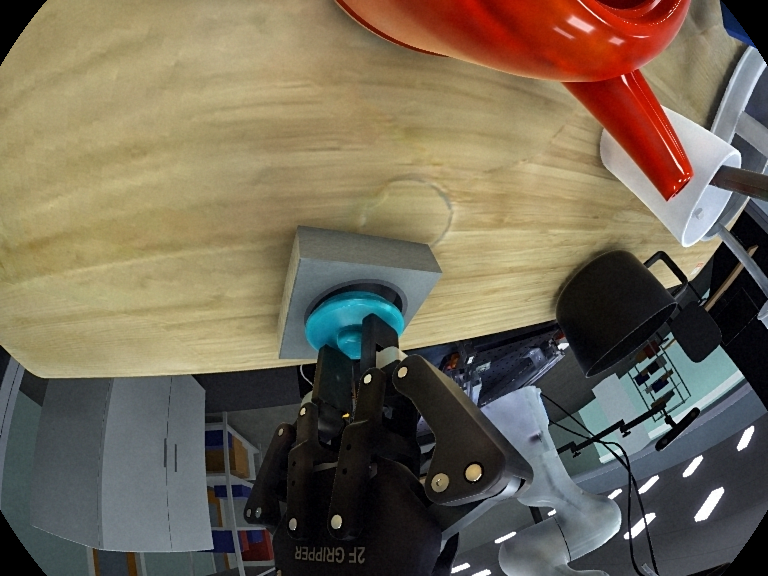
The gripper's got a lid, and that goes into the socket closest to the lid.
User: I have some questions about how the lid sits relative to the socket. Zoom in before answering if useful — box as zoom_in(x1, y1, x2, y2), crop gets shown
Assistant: zoom_in(260, 230, 460, 430)
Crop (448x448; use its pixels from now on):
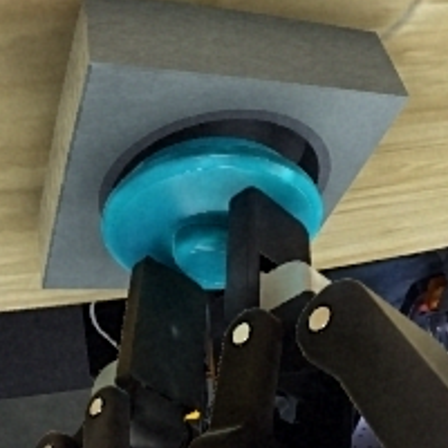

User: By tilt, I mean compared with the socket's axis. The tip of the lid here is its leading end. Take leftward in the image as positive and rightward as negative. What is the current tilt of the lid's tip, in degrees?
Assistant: -5°

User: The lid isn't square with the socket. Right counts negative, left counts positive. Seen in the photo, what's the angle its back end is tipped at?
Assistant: 5°

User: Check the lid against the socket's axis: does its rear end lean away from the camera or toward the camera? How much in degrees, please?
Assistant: Toward, 3°

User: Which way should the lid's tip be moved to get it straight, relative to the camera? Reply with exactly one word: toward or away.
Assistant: toward

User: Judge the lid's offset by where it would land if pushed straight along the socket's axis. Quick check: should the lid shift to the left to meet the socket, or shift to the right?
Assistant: It should shift to the right.

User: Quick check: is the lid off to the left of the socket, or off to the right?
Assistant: It's off to the left.

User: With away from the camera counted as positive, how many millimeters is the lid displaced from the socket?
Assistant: -3 mm

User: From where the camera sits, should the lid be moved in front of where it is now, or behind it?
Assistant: behind
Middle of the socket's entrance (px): [216, 193]
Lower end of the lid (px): [209, 198]
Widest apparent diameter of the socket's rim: 213 px
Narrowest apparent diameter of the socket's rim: 127 px
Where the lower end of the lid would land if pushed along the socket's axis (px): [206, 188]
